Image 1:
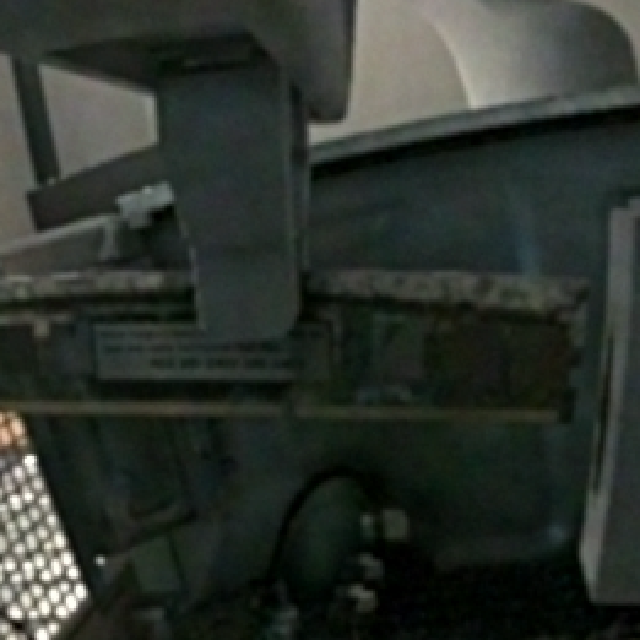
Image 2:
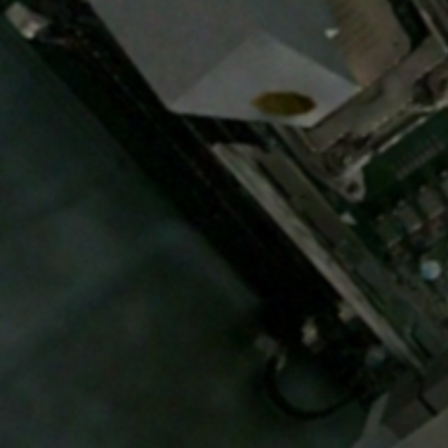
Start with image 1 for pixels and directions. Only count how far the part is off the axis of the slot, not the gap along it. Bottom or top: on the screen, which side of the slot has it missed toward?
top
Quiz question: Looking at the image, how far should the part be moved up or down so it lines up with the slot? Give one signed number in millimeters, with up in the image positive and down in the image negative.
-13.4 mm
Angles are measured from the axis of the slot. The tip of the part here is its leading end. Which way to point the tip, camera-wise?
Toward the camera.
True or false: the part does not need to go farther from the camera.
True
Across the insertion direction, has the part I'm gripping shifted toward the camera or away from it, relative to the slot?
It has shifted away from the camera.
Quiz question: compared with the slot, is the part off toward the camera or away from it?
Away from it
